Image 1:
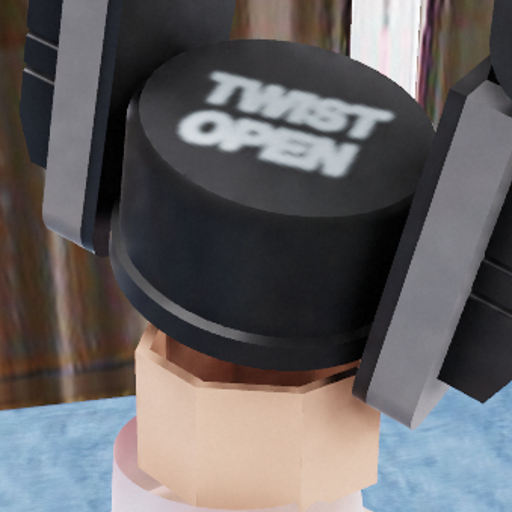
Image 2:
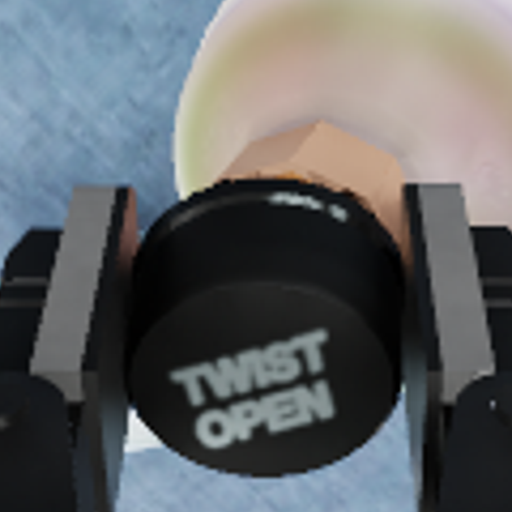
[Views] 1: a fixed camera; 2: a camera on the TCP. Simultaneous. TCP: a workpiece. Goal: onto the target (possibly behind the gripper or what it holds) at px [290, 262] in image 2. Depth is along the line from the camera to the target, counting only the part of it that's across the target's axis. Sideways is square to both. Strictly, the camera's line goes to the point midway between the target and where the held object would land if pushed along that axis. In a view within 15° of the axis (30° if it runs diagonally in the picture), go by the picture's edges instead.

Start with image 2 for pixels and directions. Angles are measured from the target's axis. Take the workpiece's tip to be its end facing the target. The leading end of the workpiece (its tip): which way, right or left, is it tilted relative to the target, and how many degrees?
Left, 20°

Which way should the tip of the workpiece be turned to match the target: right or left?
Right

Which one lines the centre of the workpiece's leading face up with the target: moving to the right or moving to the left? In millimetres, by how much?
0.4 mm right

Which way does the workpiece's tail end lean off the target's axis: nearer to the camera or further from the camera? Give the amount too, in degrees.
3° further

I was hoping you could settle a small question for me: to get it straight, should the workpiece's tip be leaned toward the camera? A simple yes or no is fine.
No

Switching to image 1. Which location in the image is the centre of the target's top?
(263, 336)

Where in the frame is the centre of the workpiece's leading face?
(266, 257)

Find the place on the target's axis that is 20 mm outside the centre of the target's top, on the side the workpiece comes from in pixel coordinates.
(266, 154)

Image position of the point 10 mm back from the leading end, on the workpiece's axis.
(281, 181)

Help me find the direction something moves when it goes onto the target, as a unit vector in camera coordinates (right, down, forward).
[-0.01, 0.93, 0.38]

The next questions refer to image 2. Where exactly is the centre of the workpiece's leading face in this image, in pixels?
(268, 288)

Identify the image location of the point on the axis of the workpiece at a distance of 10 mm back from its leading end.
(266, 345)

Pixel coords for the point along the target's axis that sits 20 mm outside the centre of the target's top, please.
(239, 337)

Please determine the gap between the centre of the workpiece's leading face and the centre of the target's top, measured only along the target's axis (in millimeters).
8.7

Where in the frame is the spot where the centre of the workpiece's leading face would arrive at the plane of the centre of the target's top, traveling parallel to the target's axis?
(289, 257)

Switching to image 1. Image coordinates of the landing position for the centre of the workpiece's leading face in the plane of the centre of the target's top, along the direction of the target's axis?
(265, 334)

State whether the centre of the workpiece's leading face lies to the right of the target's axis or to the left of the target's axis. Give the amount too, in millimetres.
0.2 mm right
